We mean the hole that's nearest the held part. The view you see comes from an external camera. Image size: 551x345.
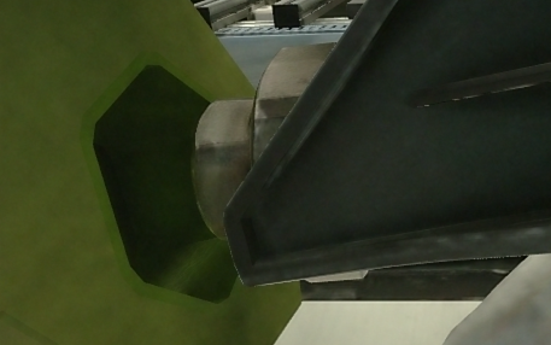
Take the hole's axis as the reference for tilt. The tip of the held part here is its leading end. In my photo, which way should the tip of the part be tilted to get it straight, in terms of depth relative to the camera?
Away from the camera
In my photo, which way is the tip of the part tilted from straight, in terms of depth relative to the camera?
Toward the camera
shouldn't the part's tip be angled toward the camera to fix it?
no
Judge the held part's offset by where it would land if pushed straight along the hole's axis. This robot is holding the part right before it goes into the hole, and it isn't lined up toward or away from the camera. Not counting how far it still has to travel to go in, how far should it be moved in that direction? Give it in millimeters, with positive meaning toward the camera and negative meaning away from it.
+3.8 mm
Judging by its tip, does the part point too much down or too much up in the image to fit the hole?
up
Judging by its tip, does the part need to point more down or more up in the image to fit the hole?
down
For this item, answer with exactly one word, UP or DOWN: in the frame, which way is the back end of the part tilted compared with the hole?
DOWN
